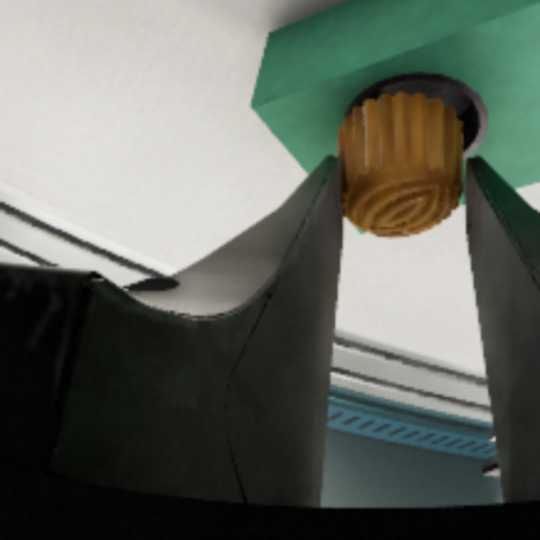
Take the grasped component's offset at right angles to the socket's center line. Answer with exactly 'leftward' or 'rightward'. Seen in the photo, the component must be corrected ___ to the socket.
rightward
